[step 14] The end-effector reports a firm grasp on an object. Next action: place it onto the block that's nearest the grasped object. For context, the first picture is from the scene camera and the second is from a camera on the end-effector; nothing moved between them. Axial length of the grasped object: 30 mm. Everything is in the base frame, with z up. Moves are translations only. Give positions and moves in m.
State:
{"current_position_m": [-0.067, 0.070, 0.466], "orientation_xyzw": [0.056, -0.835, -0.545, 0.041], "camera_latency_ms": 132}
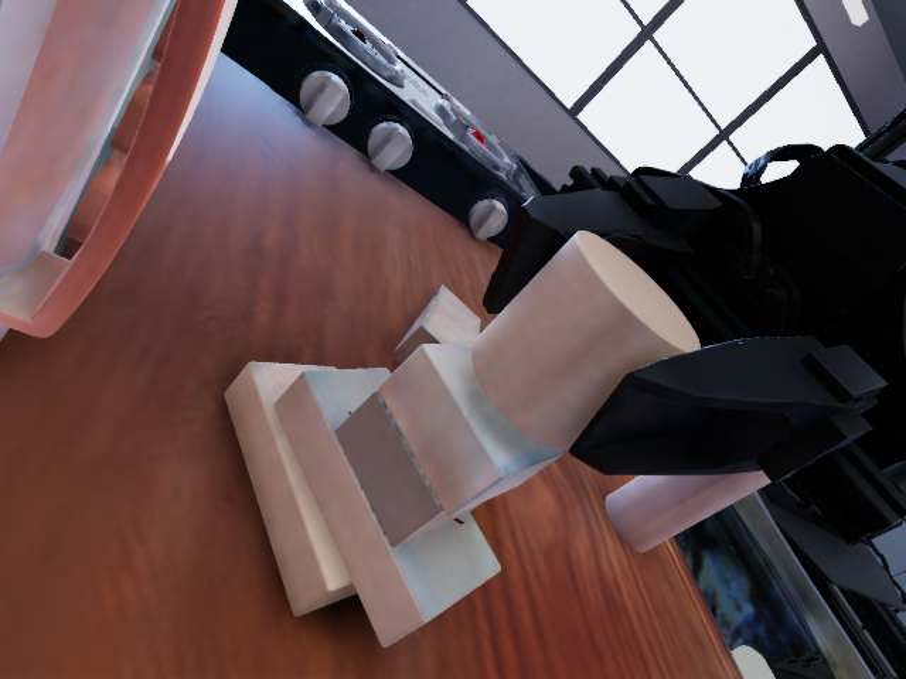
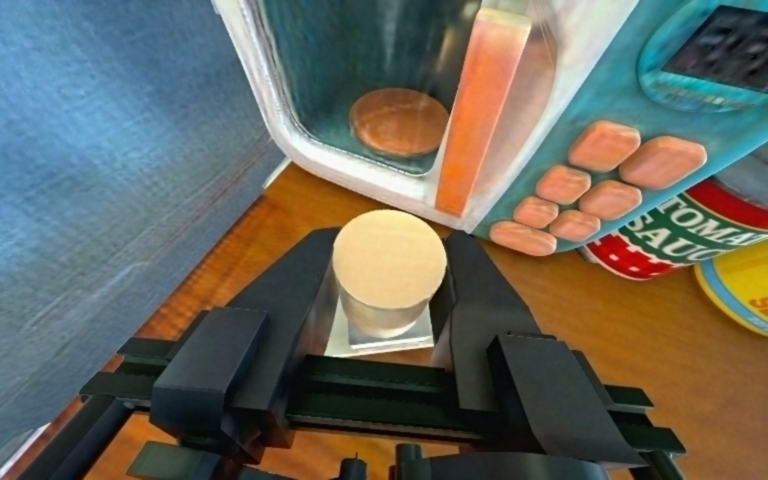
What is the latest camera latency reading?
132 ms
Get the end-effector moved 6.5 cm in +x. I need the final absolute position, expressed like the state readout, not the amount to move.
[-0.002, 0.070, 0.466]
